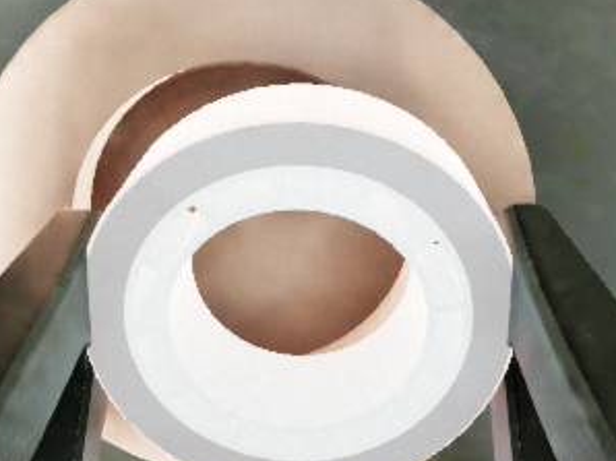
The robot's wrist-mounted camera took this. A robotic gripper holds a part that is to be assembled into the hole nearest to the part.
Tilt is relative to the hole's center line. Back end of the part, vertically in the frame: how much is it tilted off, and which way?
7.5°, down
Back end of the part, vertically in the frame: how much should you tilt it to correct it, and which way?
7.5°, up
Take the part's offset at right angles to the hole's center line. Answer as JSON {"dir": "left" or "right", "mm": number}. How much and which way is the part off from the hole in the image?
{"dir": "right", "mm": 7.7}
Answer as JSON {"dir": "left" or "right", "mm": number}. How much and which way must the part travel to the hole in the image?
{"dir": "left", "mm": 7.7}
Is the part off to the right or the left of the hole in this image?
The right
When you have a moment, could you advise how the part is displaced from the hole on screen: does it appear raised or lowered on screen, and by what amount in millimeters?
Lowered, 0.7 mm
